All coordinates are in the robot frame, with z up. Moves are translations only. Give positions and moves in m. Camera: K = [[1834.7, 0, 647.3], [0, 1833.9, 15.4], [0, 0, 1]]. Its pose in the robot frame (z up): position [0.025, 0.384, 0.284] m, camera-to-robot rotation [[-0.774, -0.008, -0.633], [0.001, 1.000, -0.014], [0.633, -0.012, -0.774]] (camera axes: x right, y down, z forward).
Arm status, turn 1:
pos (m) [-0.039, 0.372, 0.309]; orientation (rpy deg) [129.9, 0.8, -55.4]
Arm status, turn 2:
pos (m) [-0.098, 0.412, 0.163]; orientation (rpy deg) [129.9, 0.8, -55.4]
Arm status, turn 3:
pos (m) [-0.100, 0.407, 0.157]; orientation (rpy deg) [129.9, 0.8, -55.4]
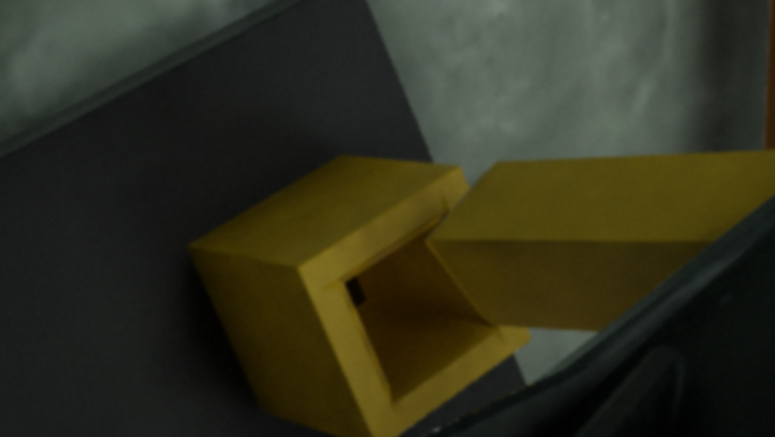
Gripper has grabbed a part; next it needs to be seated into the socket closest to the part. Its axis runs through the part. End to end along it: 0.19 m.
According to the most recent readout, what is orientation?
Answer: [129.9, 0.8, -55.4]

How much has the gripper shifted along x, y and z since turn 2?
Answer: [-0.002, -0.005, -0.006]

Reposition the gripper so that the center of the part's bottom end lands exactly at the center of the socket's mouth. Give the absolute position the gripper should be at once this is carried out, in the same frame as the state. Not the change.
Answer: [-0.099, 0.416, 0.145]

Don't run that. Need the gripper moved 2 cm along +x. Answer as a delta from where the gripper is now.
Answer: [0.020, 0.000, 0.000]
